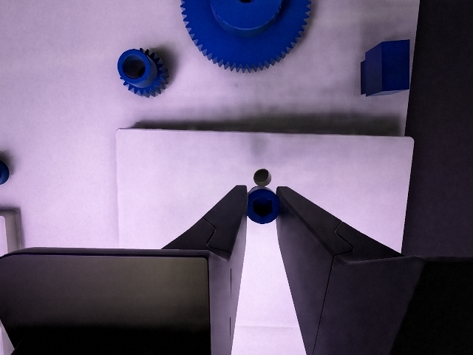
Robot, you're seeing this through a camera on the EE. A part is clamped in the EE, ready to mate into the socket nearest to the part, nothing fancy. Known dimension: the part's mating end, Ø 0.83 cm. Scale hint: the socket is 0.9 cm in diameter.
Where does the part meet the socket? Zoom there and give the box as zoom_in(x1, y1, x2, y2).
zoom_in(180, 140, 280, 240)
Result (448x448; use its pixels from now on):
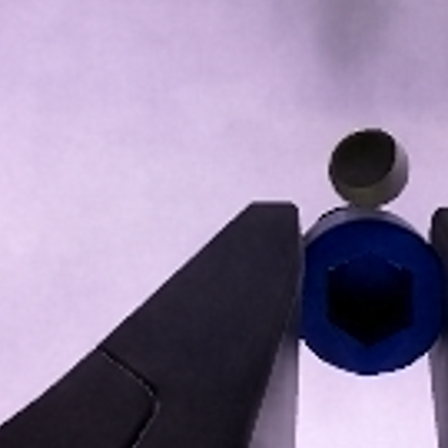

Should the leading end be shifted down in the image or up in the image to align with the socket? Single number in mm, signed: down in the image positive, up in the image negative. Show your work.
Leading end at (348, 245), socket at (369, 168)
Gap along the axis ≈ 16.9 mm
Pushed straight in, it lands at (338, 215)
Its miss has a component of 46.3 px down in the image
Scale that way ≈ 8.61 px/mm
Offset = 46.3 / 8.61 = 5.4 mm
Final answer: -5.4

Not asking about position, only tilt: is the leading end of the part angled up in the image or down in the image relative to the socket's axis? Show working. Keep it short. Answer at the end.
Leading end at (348, 245)
20 mm back along its center line: (361, 279)
If it were straight, that would be at (363, 293)
The difference has a component of 13.8 px up in the image
At about 11.33 px/mm, that's 13.8 / 11.33 = 1.2 mm
Its back end leans asin(1.2 / 20) = 3° that way, so its leading end points down in the image
Final answer: down

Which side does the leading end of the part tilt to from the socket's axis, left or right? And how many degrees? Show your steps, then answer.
Leading end at (348, 245)
20 mm back along its center line: (361, 279)
If it were straight, that would be at (363, 293)
The difference has a component of 2.8 px left
At about 11.71 px/mm, that's 2.8 / 11.71 = 0.2 mm
Its back end leans asin(0.2 / 20) = 1° that way, so its leading end points right
Final answer: right, 1°

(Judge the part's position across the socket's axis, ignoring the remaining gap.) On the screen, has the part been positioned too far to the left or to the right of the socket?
It has been positioned too far to the left.
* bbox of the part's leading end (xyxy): [307, 204, 390, 286]
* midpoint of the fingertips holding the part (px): (346, 262)
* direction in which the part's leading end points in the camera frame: [0.02, -0.09, 1.00]
